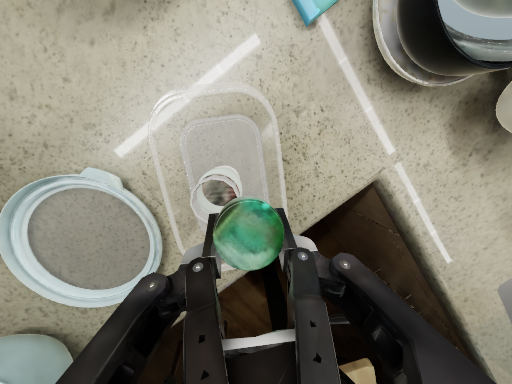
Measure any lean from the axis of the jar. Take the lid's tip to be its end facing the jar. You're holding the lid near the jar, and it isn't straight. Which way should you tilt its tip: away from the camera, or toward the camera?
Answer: toward

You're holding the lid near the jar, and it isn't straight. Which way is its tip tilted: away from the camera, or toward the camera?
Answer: away

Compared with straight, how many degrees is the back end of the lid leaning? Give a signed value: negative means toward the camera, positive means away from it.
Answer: -8°

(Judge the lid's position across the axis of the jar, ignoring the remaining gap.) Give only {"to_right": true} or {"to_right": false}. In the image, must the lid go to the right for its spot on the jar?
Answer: {"to_right": false}

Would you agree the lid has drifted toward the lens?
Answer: No

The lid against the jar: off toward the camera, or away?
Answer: away

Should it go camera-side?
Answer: Yes.
